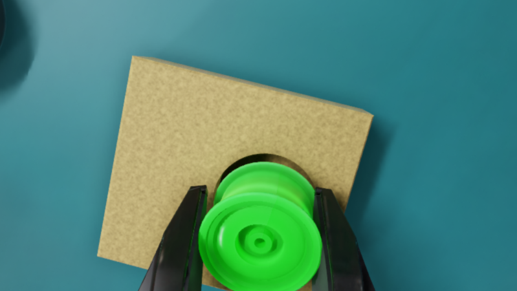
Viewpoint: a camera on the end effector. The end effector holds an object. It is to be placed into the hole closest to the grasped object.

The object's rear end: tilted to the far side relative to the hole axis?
Yes

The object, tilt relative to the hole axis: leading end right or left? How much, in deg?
1 degree right
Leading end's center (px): (266, 210)
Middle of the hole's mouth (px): (264, 205)
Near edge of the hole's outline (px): (272, 154)
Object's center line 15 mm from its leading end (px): (261, 237)
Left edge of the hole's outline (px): (212, 196)
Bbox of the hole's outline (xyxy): [212, 153, 318, 254]
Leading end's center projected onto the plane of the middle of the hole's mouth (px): (266, 206)
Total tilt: 11 degrees
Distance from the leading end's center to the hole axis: 0.8 mm
